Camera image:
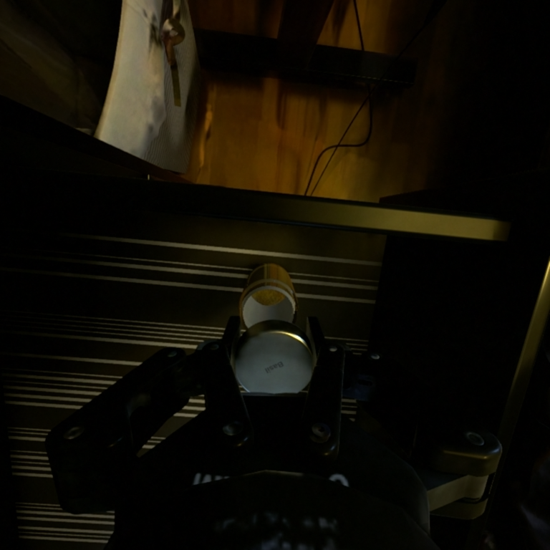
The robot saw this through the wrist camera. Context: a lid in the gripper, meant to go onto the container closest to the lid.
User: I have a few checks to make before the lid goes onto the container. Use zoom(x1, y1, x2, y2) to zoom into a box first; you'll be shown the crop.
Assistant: zoom(170, 250, 350, 430)
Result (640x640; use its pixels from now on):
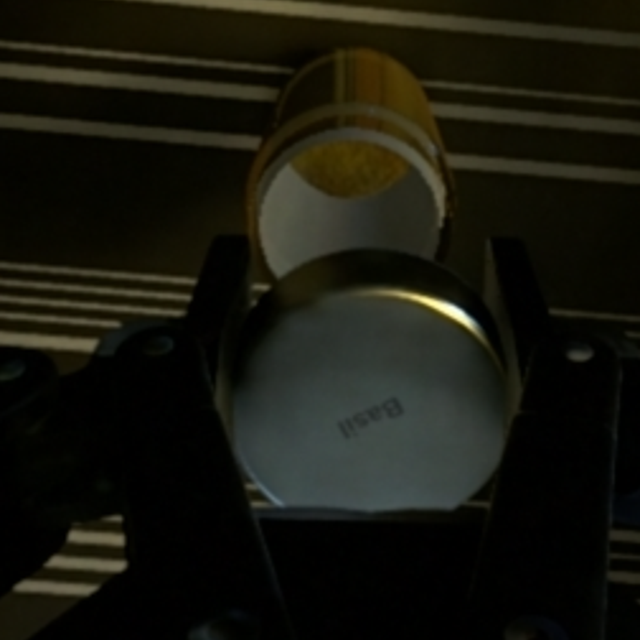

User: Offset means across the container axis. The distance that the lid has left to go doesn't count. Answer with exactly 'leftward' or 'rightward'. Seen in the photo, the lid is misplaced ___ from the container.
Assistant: rightward

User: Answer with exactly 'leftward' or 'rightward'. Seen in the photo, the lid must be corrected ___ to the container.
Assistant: leftward

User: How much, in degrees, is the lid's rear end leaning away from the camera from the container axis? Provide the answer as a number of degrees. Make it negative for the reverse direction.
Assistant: +6

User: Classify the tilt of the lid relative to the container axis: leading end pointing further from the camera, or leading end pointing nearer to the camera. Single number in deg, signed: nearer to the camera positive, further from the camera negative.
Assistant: +6

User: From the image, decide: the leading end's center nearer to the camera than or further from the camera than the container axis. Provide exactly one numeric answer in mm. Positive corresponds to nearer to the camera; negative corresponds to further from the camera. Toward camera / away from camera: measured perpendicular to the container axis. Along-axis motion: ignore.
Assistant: -13.5

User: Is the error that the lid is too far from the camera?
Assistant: Yes
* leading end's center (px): (369, 368)
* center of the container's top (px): (350, 208)
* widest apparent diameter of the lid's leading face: 269 px
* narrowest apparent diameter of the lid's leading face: 235 px
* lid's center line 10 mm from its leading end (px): (370, 404)
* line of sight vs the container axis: 18°
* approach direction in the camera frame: [-0.02, -0.20, 0.98]
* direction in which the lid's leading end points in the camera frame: [-0.02, -0.30, 0.95]
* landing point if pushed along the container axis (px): (366, 271)
